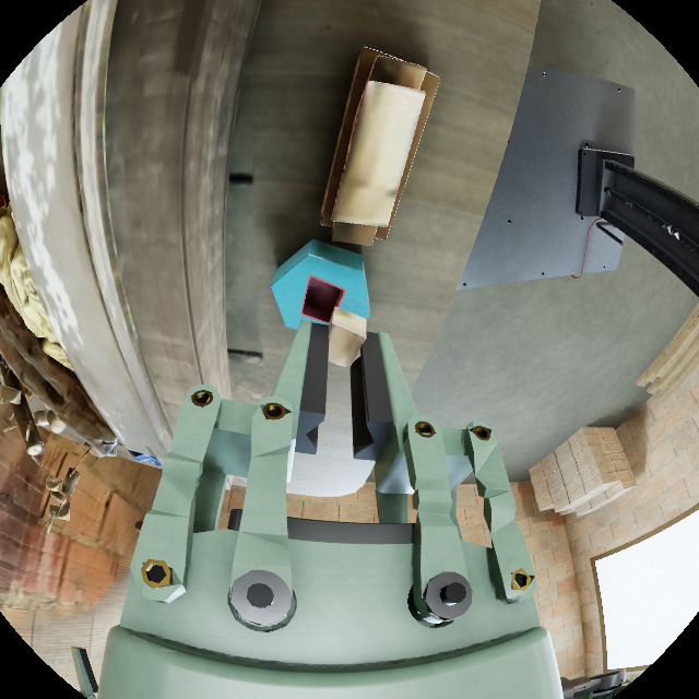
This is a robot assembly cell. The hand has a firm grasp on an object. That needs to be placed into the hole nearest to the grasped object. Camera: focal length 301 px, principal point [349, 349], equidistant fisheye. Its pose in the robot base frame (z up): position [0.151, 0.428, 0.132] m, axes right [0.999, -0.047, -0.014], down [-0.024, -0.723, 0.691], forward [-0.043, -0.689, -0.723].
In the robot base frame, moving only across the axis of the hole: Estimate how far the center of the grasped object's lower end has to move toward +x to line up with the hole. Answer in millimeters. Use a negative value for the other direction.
-10.7
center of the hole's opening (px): [320, 301]
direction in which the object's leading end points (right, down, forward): [0.01, -0.71, 0.70]
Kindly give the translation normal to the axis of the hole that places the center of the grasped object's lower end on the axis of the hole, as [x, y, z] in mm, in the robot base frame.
[-10.7, 3.6, 0.0]
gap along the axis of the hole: 16.2 mm
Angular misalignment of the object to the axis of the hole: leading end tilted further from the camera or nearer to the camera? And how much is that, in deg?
nearer, 2 degrees
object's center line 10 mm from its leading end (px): [342, 344]
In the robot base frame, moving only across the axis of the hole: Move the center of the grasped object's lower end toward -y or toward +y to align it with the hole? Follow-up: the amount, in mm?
+y, 3.6 mm
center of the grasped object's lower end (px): [343, 328]
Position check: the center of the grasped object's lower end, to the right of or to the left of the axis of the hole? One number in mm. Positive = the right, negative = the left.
+11.1
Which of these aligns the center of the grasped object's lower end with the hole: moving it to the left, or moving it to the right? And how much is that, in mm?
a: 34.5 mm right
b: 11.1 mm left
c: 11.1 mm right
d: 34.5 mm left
b
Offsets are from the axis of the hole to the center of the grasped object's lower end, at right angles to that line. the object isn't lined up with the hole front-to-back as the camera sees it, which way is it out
back, away from the camera
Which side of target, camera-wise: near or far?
Far.
